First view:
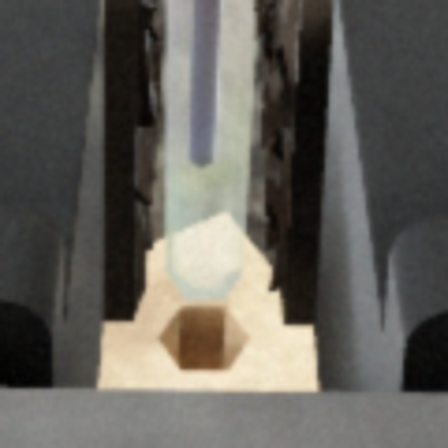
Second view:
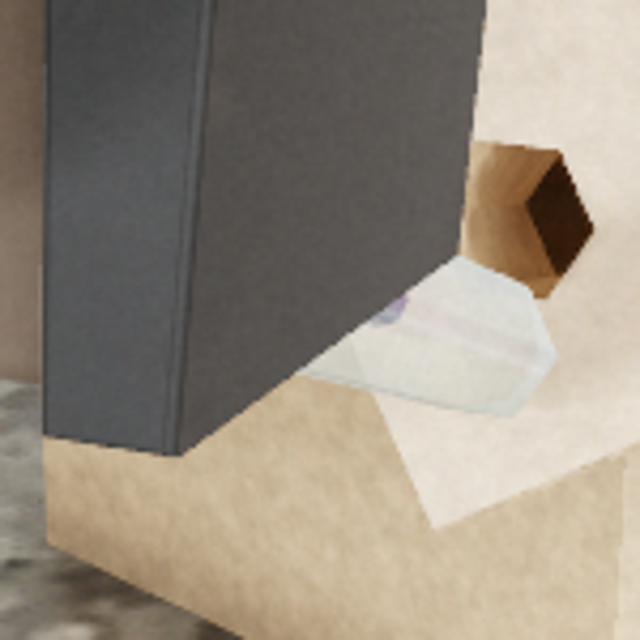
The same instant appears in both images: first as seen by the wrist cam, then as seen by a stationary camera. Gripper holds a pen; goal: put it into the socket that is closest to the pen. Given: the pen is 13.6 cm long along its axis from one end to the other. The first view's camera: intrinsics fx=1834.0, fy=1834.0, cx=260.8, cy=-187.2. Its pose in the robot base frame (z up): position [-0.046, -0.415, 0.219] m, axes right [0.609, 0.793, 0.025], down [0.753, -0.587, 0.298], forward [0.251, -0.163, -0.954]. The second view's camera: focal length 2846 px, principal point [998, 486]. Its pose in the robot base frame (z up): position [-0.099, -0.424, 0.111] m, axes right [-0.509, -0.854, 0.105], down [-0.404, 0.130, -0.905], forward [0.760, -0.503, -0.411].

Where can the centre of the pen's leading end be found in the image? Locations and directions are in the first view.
[204, 271]
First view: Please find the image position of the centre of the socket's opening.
[204, 338]
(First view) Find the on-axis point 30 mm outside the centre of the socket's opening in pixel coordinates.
[215, 119]
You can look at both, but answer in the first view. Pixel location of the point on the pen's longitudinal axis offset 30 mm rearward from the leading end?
[209, 90]
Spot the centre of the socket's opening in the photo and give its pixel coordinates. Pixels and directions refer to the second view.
[511, 220]
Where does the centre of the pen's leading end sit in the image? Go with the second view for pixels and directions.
[485, 348]
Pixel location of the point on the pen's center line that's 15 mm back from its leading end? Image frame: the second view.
[403, 320]
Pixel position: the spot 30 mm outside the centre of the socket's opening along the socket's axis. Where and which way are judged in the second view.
[307, 238]
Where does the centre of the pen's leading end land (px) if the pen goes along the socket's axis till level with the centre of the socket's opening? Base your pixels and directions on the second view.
[497, 345]
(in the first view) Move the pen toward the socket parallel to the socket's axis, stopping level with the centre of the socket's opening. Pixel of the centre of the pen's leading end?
[203, 286]
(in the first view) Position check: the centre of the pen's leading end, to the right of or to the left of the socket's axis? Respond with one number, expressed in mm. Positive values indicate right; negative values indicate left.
-0.3
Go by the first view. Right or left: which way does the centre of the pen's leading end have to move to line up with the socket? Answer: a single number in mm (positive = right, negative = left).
0.3
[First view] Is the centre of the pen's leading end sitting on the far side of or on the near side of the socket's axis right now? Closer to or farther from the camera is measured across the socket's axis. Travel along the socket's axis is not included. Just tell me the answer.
Far side
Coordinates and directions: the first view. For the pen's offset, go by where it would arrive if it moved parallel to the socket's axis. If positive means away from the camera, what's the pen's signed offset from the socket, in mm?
+6.8 mm
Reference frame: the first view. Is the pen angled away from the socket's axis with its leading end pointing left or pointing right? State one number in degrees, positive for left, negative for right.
-1
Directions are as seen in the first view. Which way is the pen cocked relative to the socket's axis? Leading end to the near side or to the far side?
Far side
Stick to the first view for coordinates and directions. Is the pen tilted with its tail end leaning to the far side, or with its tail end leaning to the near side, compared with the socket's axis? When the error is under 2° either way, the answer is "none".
Near side
